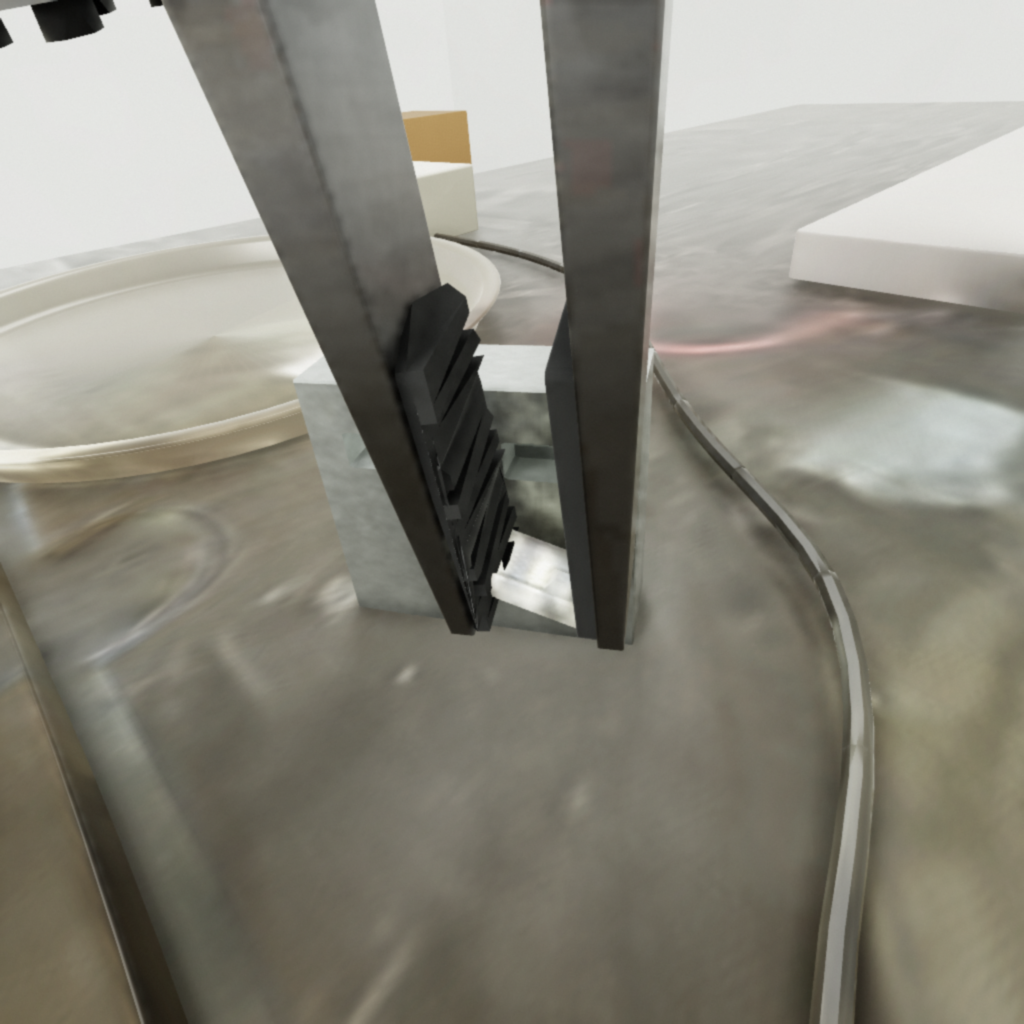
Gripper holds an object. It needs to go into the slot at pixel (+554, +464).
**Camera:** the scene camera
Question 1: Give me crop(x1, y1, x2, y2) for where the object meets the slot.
crop(420, 400, 680, 660)
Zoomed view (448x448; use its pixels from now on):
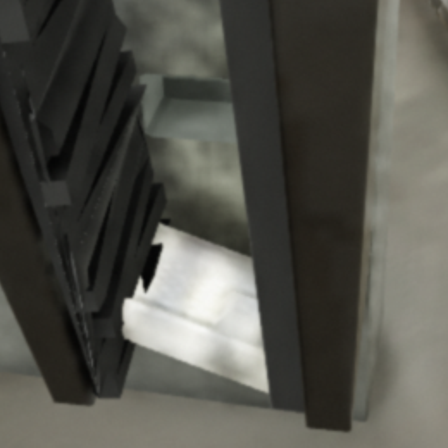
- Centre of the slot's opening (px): [231, 111]
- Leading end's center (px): [224, 261]
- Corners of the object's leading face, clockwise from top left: [155, 215], [307, 273], [291, 304], [143, 249]
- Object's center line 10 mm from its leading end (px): [204, 329]
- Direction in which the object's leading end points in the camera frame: [0.23, -0.58, 0.78]

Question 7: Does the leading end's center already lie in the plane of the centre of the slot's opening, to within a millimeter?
No
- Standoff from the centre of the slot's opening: 9 mm
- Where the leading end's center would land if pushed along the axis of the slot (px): [242, 206]
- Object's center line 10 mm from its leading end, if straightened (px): [201, 328]
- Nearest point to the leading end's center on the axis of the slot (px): [211, 162]

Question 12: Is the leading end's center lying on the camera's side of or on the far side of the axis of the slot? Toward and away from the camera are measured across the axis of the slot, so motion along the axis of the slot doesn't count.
Far side

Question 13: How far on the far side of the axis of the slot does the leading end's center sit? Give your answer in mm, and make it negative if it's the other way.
11

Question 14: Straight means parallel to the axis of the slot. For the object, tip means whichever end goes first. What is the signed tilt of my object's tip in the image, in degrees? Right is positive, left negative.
-2°

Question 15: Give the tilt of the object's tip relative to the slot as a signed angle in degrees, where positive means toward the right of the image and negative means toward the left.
-2°

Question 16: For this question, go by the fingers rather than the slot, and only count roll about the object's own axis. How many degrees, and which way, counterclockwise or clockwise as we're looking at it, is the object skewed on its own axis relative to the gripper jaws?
22 degrees clockwise

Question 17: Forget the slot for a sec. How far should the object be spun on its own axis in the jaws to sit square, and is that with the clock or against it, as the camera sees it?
22 degrees against the clock

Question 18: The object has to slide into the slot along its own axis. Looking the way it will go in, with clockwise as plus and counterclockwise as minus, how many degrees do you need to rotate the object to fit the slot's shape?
-21°

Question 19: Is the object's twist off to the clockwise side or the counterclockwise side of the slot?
clockwise

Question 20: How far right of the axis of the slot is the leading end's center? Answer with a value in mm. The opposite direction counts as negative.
4
